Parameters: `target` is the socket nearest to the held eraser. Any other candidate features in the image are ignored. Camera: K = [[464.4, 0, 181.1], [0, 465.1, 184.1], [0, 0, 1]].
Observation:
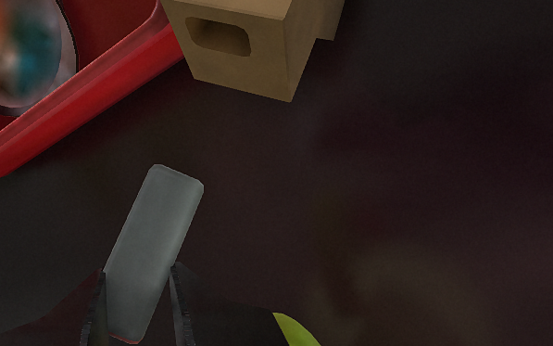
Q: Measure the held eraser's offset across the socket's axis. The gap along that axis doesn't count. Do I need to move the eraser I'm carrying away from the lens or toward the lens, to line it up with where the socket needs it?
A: I need to move it toward the lens.
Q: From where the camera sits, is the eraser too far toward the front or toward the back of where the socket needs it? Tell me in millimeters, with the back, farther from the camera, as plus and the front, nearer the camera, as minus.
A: +7.5 mm
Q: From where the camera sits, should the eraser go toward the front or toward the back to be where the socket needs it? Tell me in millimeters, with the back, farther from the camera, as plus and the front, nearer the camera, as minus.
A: -7.5 mm
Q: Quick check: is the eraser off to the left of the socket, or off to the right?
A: It's off to the right.
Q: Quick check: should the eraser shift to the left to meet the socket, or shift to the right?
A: It should shift to the left.
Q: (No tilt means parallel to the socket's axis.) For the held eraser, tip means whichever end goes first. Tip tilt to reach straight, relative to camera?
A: 4° toward the camera.
